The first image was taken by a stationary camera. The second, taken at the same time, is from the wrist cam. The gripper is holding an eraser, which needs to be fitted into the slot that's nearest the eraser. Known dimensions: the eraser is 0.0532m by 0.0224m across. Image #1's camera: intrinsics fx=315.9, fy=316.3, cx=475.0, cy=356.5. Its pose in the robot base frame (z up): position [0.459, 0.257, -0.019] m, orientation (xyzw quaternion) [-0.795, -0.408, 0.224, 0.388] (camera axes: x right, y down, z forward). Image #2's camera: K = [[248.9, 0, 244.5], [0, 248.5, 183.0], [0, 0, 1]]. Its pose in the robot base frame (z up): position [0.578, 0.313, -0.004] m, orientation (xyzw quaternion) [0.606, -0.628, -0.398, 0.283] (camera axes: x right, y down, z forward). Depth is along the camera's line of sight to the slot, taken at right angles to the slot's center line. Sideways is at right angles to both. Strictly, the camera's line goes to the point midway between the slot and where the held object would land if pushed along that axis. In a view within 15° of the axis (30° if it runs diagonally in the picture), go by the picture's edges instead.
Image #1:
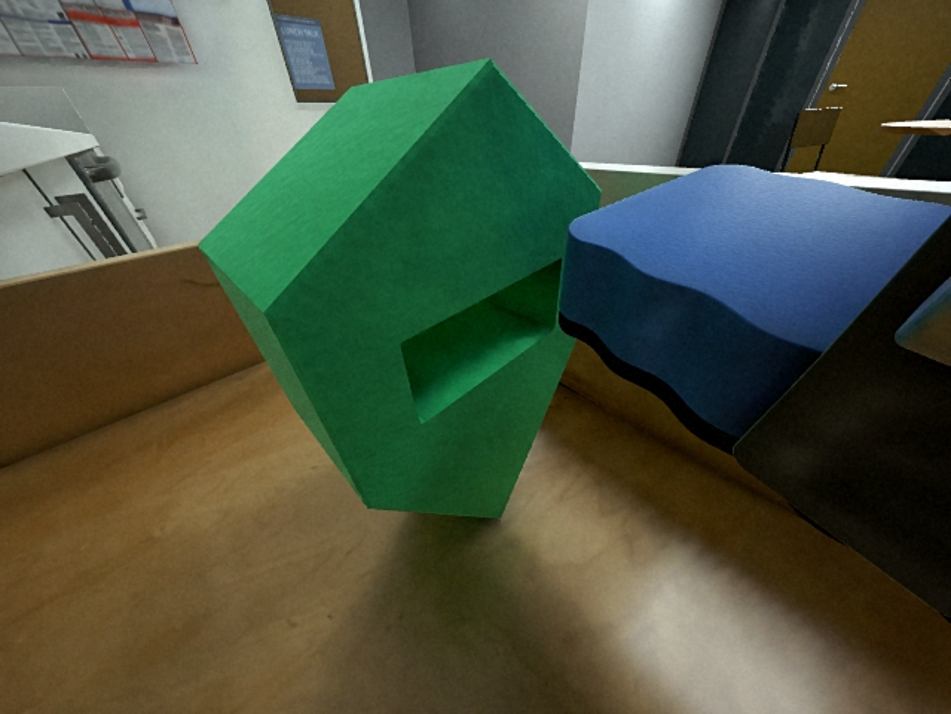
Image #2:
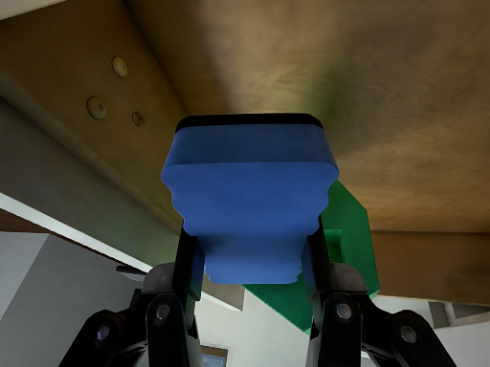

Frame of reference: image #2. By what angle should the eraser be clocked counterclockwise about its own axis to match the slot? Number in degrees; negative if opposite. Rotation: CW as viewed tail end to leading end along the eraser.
-6.5
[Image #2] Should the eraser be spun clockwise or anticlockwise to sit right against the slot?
clockwise
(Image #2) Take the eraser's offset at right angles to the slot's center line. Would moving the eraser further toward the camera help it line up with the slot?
No
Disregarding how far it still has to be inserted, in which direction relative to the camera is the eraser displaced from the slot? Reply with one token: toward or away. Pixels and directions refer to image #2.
toward
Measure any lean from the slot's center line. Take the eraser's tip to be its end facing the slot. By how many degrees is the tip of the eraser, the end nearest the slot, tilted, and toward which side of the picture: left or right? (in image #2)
14.7° to the left
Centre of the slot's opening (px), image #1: (497, 334)
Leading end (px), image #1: (630, 239)
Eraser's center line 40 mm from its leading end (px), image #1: (840, 328)
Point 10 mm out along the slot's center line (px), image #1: (529, 349)
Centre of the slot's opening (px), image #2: (301, 245)
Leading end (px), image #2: (253, 266)
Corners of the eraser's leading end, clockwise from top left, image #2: (219, 249), (287, 249), (290, 284), (216, 284)
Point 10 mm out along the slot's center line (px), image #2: (300, 240)
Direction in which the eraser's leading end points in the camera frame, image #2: [0.04, 0.63, 0.78]
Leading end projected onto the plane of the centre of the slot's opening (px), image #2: (259, 272)
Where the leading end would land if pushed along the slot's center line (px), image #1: (568, 227)
